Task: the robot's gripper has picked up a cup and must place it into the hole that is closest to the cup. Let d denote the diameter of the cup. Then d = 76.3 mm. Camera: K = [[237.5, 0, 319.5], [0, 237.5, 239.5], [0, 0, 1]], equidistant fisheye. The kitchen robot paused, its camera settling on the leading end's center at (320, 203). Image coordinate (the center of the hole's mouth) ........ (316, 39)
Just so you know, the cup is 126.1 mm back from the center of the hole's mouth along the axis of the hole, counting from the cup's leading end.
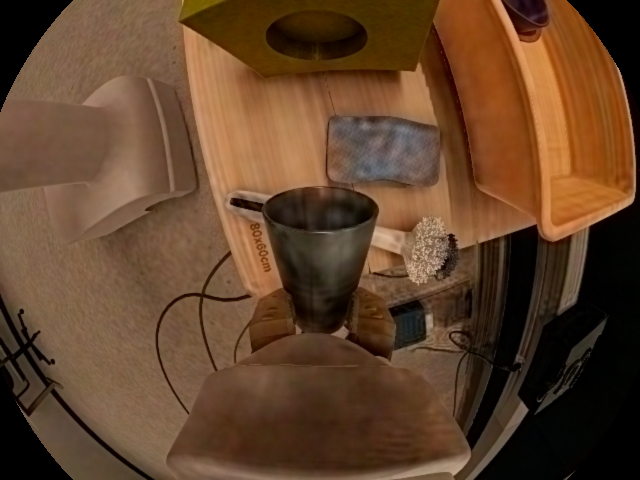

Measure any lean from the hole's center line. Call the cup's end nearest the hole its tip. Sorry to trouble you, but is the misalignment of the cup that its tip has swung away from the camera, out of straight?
No
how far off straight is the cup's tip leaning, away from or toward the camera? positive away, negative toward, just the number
-14.3°
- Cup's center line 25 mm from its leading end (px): (320, 237)
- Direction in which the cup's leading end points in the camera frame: [0.00, -0.86, -0.50]
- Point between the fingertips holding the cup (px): (320, 296)
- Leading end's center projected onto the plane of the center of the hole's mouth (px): (322, 27)
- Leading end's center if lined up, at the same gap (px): (314, 200)
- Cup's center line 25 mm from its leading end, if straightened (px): (319, 241)
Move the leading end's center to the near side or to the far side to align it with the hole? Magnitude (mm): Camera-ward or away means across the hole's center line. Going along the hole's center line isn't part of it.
17.2 mm to the far side
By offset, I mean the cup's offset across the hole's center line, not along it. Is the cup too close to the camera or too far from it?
Too close
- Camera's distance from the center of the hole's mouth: 19.9 cm
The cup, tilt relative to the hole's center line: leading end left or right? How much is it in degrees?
0.9° left
